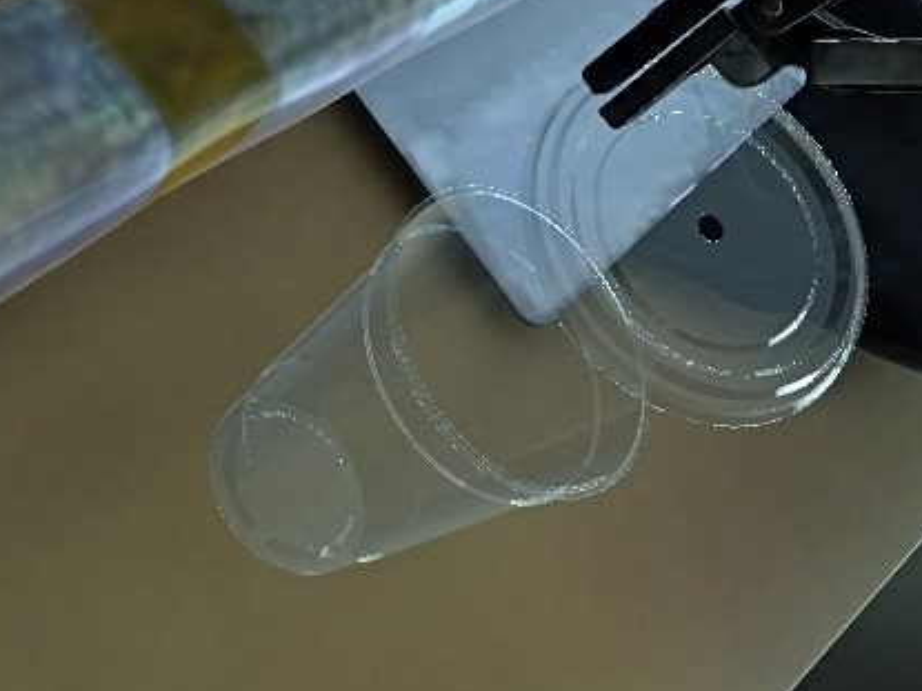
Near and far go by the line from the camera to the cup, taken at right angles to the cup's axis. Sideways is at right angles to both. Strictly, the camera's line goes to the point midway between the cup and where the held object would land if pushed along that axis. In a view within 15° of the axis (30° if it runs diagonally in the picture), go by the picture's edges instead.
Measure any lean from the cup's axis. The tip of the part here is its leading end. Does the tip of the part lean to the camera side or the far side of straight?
It leans to the far side, by 12°.
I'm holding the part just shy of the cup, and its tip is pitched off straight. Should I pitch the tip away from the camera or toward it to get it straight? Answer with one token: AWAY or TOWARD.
TOWARD
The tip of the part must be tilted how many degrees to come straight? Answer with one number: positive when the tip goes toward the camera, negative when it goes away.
+12°
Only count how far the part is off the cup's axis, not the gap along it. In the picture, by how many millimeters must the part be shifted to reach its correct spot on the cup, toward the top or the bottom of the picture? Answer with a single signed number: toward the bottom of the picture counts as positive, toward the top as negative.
-1.9 mm
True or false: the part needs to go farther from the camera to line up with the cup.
True
